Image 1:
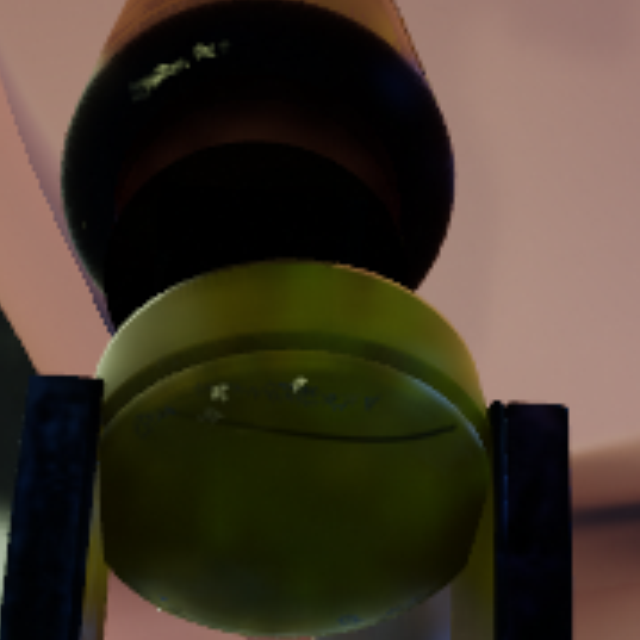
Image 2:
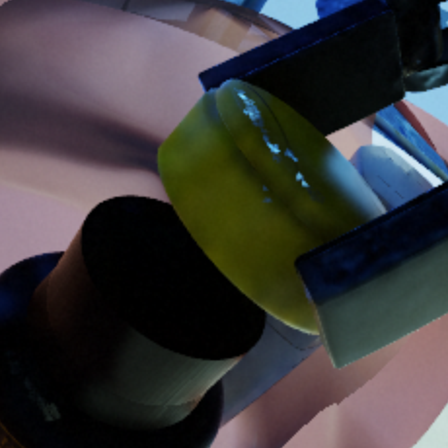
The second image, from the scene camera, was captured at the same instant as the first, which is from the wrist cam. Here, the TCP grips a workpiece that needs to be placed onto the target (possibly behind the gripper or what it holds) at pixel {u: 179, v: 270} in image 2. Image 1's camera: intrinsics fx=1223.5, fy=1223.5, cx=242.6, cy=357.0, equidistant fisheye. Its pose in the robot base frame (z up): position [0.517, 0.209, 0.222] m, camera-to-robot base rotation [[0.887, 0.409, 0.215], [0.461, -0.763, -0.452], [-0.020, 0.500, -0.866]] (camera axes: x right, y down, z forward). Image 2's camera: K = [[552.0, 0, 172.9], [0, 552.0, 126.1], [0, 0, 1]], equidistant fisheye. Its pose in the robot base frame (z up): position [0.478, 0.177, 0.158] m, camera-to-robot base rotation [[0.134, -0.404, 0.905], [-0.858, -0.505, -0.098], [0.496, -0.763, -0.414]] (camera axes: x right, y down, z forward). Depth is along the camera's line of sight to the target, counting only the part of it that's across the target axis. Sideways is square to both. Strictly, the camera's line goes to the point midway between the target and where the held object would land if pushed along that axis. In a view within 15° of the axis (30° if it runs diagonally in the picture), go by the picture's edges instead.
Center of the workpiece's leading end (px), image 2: x=255, y=230
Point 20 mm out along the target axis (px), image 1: x=252, y=385
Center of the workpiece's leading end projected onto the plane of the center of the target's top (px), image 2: x=228, y=262
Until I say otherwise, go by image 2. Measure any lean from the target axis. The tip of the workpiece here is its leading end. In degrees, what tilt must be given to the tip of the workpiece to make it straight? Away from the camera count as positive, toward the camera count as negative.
+9°
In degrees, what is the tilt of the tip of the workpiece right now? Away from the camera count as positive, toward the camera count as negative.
-9°
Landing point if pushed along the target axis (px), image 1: x=286, y=376
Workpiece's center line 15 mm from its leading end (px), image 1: x=288, y=526
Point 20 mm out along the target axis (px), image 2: x=255, y=173
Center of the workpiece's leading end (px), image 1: x=286, y=415
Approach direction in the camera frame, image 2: [-0.50, 0.76, 0.41]
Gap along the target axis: 8 mm
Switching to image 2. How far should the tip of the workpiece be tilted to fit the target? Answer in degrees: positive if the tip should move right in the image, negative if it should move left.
+8°
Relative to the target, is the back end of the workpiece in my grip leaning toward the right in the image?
Yes
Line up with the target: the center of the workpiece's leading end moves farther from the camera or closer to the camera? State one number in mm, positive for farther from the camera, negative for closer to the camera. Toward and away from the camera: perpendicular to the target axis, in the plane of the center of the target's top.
-10
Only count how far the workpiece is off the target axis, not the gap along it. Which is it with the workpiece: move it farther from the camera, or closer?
Move it closer to the camera, 10 mm.
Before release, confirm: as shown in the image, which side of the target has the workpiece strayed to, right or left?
Right
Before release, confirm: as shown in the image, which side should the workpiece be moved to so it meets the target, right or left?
Left
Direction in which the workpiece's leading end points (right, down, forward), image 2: [-0.65, 0.70, 0.30]
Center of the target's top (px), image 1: x=255, y=284
